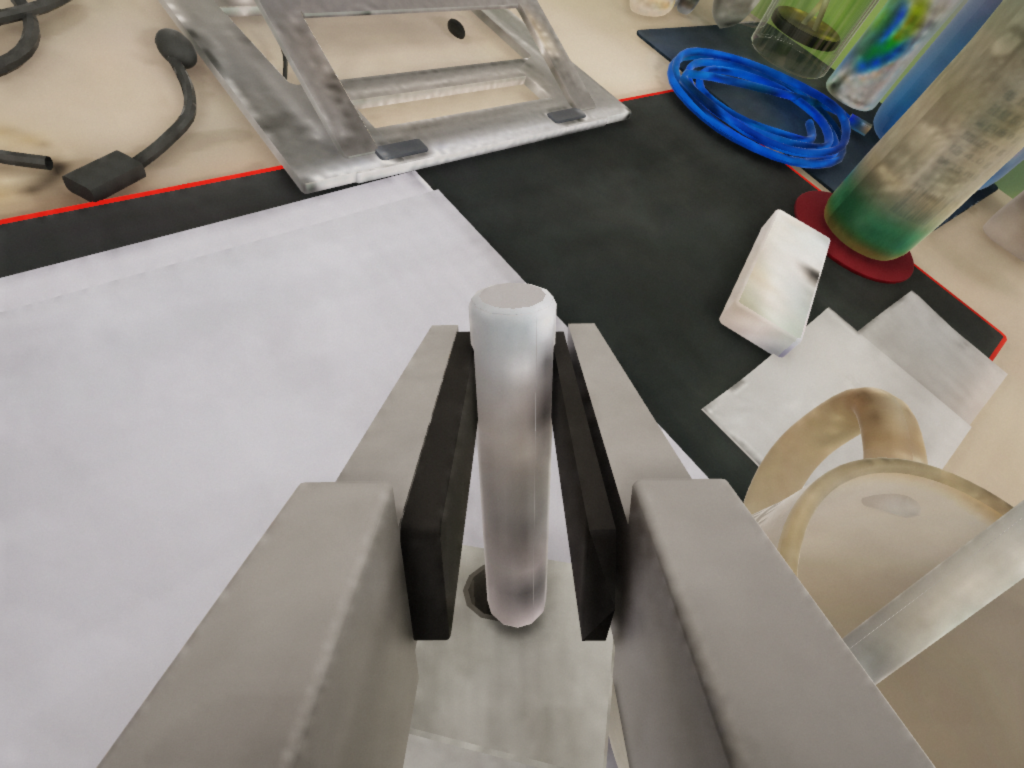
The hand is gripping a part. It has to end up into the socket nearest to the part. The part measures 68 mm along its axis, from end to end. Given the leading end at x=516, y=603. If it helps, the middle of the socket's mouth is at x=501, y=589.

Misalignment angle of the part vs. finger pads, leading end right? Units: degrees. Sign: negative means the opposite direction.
0
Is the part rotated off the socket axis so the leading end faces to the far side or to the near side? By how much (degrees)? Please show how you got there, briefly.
If it were straight, the part would be seen about 41° from end-on
It's seen about 34° from end-on
Its back end leans 41 - 34 = 7° to the near side, so its leading end points to the far side
Answer: 7 degrees to the far side
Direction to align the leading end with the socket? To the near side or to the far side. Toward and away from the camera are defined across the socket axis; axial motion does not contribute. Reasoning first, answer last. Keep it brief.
Leading end at x=516, y=603, socket at x=501, y=589
Gap along the axis ≈ 5.0 mm
Pushed straight in, it lands at x=517, y=620
Its miss has a component of 31.7 px to the near side
Scale that way ≈ 3.78 px/mm
Offset = 31.7 / 3.78 = 8.4 mm
Answer: far side
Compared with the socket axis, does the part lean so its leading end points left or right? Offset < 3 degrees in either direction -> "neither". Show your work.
Leading end at x=516, y=603
50 mm back along its center line: x=513, y=402
If it were straight, that would be at x=514, y=383
The difference has a component of 1.9 px left
At about 6.33 px/mm, that's 1.9 / 6.33 = 0.3 mm
Its back end leans asin(0.3 / 50) = 0° that way
Answer: neither
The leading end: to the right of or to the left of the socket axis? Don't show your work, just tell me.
right
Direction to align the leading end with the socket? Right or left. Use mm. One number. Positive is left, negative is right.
+3.3
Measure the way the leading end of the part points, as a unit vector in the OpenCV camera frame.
[0.01, 0.84, 0.54]
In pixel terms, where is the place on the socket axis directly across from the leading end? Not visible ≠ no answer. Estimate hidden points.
x=500, y=572
